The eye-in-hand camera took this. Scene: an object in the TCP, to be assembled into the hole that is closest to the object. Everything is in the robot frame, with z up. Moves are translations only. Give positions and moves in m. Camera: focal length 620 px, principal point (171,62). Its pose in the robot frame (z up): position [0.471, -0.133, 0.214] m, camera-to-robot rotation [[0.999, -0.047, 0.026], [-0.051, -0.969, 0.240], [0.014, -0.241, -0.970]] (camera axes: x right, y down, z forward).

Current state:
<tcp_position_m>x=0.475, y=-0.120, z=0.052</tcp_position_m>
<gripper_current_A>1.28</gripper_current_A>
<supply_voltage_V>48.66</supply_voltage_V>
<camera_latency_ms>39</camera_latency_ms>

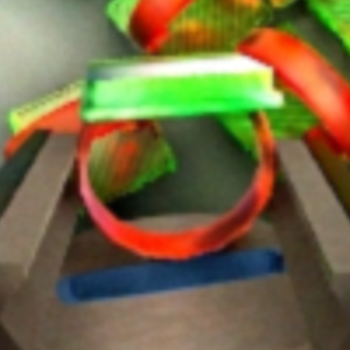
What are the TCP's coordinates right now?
x=0.475, y=-0.120, z=0.052
